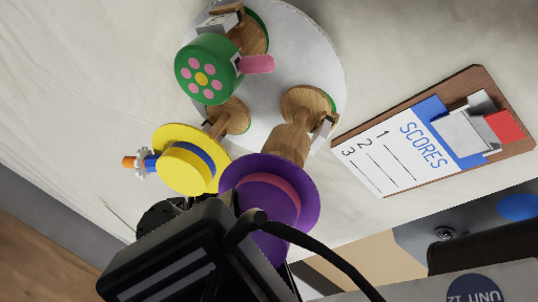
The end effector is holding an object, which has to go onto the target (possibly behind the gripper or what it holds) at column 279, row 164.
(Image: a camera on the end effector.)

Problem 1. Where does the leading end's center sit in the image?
[268, 199]
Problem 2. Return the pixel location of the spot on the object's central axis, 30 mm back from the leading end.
[255, 226]
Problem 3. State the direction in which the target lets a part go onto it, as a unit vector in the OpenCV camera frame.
[0.34, -0.64, 0.69]
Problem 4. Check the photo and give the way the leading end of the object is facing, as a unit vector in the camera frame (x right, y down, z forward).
[0.27, -0.46, 0.85]
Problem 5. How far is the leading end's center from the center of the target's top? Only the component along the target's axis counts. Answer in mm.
39.0 mm
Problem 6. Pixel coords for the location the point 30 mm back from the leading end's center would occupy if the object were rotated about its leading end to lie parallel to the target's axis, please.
[252, 233]
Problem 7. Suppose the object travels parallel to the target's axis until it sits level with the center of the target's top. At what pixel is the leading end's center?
[284, 163]
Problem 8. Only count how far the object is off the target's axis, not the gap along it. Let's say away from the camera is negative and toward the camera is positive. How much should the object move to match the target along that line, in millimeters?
-3.5 mm
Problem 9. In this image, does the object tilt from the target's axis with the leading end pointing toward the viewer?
no
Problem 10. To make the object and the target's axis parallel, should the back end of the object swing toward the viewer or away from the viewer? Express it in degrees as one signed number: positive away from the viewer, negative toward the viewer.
14
